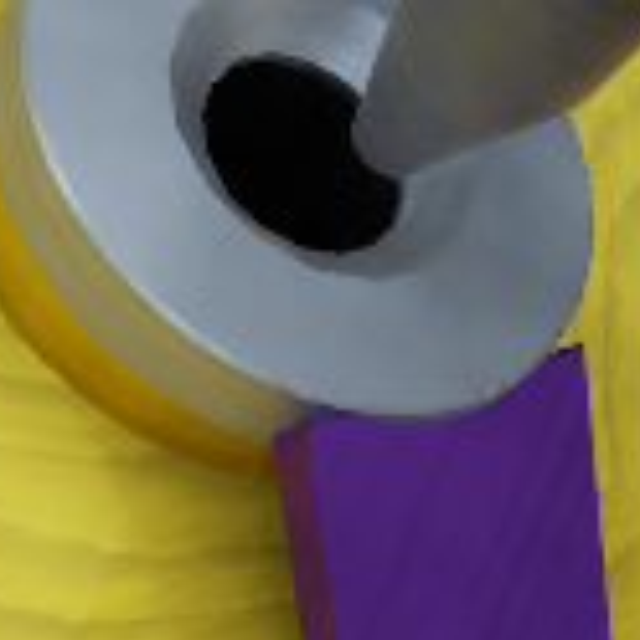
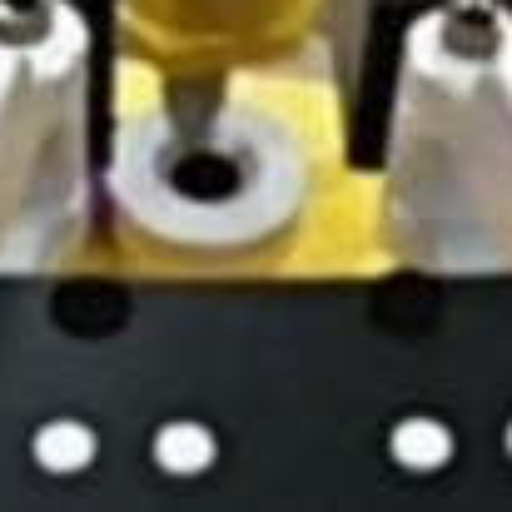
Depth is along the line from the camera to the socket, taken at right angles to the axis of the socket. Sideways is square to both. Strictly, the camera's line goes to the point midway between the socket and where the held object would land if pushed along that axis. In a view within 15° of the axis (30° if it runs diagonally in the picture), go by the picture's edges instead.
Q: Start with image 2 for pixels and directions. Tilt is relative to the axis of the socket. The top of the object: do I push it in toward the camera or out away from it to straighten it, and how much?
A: Out away from the camera, 3.8 degrees

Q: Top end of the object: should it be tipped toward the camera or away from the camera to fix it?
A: away

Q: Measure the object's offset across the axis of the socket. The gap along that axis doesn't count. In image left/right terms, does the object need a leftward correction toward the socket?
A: No

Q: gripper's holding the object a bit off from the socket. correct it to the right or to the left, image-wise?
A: to the right

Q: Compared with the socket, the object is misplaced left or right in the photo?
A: Left
